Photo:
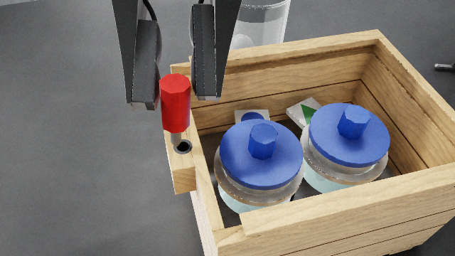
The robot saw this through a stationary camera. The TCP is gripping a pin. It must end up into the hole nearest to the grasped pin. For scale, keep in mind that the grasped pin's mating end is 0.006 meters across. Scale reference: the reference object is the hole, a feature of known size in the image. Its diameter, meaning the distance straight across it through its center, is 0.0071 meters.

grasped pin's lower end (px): (176, 144)
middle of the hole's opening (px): (182, 146)
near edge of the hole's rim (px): (183, 151)
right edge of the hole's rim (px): (189, 145)
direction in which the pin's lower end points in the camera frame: [-0.10, 0.67, 0.74]
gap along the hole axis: 3 mm
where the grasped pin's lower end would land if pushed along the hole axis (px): (176, 148)
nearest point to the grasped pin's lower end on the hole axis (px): (182, 143)

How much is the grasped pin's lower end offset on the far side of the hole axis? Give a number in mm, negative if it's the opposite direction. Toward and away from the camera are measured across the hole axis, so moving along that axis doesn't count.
-1

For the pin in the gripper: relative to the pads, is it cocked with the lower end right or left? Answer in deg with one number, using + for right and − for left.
1

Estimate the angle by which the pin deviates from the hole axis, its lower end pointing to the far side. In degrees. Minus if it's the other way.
-1

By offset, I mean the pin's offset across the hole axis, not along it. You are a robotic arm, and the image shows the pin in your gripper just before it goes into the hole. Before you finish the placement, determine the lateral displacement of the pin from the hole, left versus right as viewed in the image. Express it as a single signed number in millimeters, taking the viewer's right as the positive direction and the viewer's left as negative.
-4 mm

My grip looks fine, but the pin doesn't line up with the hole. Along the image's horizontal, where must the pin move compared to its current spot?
To the right of it.

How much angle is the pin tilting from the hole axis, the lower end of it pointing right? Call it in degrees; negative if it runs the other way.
-4

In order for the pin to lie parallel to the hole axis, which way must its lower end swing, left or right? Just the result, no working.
right
